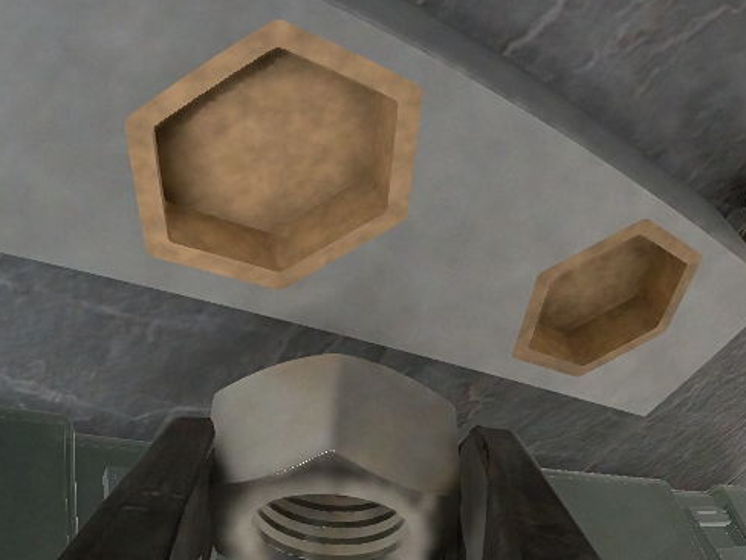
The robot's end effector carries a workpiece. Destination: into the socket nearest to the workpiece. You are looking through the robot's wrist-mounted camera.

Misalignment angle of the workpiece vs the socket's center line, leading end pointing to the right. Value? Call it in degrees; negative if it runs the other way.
15.5

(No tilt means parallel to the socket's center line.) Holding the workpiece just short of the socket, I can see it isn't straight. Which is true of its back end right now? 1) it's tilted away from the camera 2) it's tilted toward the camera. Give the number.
2

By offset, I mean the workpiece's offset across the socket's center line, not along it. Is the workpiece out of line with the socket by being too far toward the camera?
No

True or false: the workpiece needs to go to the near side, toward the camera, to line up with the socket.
True
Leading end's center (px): [333, 429]
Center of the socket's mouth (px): [278, 171]
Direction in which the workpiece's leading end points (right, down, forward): [0.02, -0.79, 0.62]
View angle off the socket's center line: 34.9 degrees
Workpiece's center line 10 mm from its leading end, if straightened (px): [357, 511]
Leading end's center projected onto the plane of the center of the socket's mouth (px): [293, 291]
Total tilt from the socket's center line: 15.9 degrees
